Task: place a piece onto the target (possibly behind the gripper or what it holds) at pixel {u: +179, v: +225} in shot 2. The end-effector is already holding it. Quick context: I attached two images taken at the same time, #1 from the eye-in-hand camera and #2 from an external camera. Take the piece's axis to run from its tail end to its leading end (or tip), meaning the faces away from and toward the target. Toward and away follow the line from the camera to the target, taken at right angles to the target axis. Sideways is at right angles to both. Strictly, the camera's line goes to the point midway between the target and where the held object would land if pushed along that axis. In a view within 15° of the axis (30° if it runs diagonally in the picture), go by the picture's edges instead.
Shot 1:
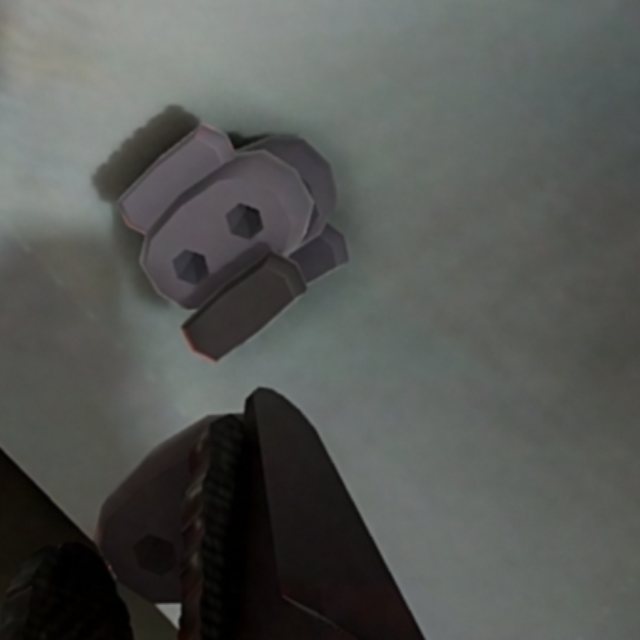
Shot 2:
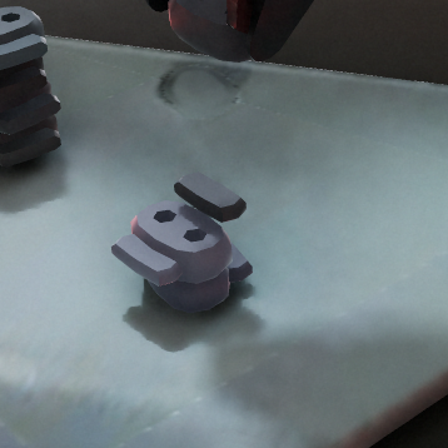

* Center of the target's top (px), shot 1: x=217, y=244
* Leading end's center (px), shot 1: x=211, y=489
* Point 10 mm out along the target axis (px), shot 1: x=193, y=280
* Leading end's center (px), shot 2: x=222, y=38
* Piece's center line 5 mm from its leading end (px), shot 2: x=221, y=14
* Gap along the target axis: 34.8 mm
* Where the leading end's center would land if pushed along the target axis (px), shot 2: x=232, y=199
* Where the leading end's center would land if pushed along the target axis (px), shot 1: x=292, y=327

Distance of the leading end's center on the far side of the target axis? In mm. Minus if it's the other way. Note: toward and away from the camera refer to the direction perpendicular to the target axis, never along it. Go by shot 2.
7.5

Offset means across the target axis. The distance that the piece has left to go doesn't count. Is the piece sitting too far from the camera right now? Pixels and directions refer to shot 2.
Yes

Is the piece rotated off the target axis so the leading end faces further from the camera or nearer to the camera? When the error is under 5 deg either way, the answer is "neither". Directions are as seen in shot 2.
neither
